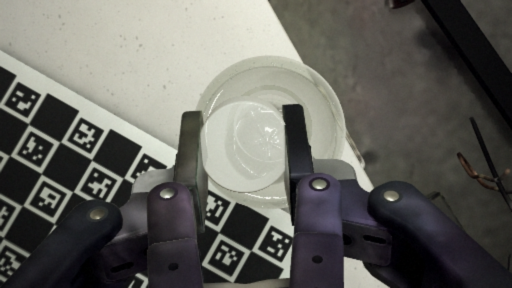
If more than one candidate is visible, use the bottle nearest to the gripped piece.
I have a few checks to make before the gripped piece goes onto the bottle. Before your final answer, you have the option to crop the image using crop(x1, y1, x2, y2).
crop(130, 30, 370, 270)
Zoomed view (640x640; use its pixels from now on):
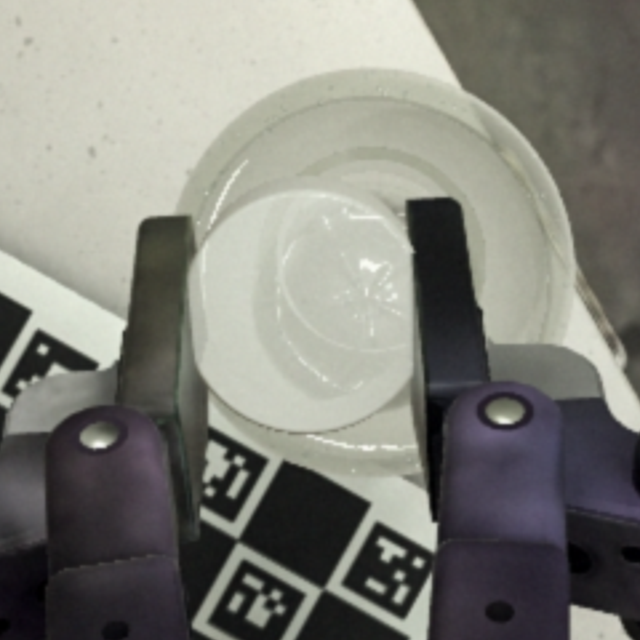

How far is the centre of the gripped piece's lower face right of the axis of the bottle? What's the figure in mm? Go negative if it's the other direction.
-8

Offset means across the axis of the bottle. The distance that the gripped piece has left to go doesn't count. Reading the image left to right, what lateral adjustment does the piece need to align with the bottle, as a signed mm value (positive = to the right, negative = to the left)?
+8 mm

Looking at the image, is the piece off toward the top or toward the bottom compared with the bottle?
It's off toward the bottom of the image.

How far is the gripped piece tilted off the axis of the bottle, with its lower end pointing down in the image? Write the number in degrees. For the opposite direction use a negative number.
-11

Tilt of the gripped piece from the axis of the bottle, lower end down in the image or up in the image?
Up
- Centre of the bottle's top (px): (371,260)
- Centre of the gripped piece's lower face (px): (307,289)
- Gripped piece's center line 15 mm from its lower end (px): (306,310)
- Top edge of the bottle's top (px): (371,145)
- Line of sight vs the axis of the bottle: 3°
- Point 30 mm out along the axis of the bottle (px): (373,250)
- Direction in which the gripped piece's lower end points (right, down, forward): [-0.01, -0.18, 0.98]

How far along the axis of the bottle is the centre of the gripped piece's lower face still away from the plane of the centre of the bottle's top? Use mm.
Hard to tell when looking along the axis: roughly 9 to 34 mm. A look from the side would help.
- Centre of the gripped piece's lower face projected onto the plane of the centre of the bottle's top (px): (312,293)
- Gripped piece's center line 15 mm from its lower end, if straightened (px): (303,286)
